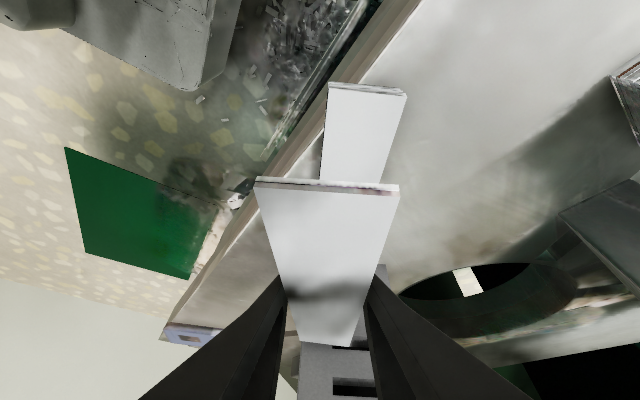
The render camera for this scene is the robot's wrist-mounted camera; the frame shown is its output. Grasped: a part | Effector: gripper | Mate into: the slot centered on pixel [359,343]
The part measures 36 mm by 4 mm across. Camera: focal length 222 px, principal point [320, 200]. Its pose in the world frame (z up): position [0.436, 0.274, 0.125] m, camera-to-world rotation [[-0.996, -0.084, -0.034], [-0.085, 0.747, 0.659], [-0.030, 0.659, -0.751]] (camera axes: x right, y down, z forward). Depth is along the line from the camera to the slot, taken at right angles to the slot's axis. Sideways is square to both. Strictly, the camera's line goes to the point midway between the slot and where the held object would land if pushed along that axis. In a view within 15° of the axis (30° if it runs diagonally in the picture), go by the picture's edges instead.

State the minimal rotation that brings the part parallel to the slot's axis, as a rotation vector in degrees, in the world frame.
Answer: [4, 0, -5]
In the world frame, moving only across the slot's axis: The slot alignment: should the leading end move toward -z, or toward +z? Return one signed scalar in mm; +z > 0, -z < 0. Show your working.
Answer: Move to the right ≈ 23.0 mm, along [-0.87, 0.00, 0.49]
Move further from the camera ≈ 13.4 mm, along [-0.49, 0.00, -0.87]
z: 23.0 × 0.49 + 13.4 × -0.87 = -0.4 mm
Final answer: -0.4
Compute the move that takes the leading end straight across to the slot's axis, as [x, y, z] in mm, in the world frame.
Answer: [-26.6, 0.0, -0.4]
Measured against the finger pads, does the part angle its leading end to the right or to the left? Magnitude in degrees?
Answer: 0°
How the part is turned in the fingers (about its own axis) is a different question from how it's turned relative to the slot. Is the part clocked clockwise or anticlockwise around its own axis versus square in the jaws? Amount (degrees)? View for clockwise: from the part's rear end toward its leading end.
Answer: 6° clockwise
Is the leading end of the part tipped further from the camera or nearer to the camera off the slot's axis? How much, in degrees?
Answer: 6° further
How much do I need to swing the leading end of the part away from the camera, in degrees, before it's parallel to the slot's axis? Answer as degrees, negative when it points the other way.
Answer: -6
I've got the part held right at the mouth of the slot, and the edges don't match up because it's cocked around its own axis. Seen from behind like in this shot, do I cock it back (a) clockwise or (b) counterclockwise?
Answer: b
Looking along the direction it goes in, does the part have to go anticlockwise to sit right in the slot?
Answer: Yes
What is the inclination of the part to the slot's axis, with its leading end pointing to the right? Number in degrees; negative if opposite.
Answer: 3
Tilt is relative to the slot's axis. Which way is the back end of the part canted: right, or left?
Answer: It's canted left.
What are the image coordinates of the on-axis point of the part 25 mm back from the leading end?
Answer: [324, 331]
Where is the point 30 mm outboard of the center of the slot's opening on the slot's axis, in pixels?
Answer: [368, 328]
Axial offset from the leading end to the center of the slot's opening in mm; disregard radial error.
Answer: 2.0 mm
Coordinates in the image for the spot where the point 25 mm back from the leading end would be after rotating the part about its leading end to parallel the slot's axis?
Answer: [328, 328]
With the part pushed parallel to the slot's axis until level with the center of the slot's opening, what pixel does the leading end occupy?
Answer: [324, 341]
